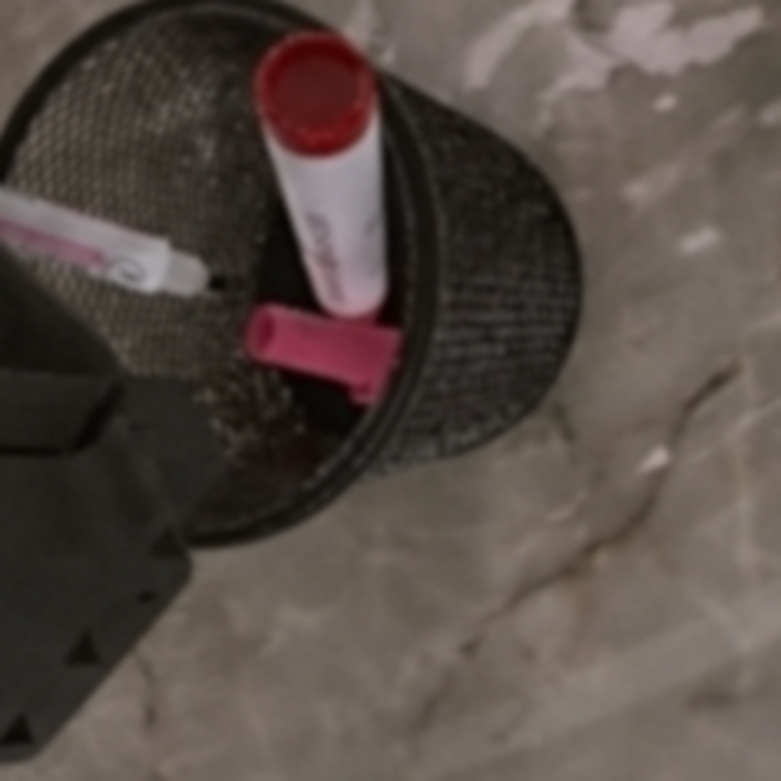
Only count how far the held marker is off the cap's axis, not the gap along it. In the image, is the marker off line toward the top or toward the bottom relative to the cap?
Toward the top
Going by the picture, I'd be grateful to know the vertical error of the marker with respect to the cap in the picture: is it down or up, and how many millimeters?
Up, 6.5 mm
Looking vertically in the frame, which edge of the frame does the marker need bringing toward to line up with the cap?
The bottom edge
